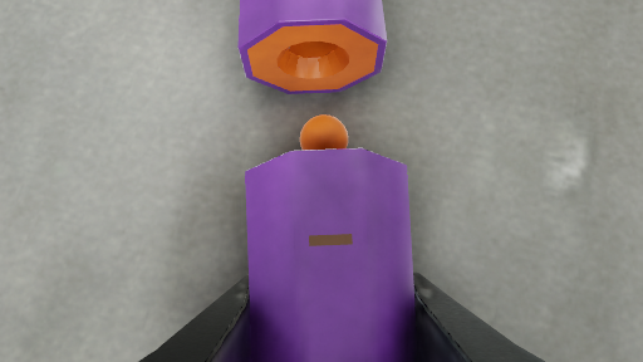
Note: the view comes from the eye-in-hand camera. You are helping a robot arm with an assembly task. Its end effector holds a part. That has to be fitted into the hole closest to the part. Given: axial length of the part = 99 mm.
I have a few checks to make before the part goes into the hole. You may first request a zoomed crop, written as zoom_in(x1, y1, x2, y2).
zoom_in(150, 10, 450, 310)
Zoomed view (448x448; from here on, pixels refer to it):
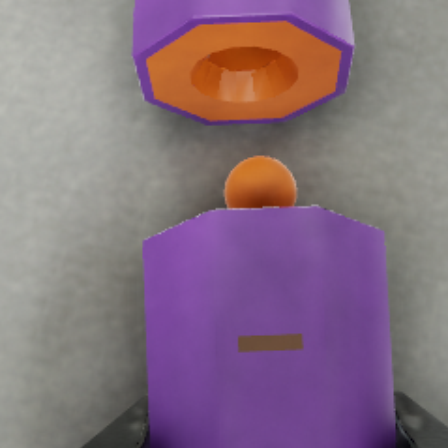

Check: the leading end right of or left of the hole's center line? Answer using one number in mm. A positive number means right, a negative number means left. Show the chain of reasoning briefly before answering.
Leading end at (259, 160), hole at (244, 75)
Gap along the axis ≈ 15.2 mm
Pushed straight in, it lands at (254, 72)
Its miss has a component of 10.3 px right
Scale that way ≈ 6.28 px/mm
Offset = 10.3 / 6.28 = 1.6 mm
Final answer: 1.6
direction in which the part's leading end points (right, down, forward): [-0.04, -0.94, 0.34]
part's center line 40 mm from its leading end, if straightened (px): (272, 422)
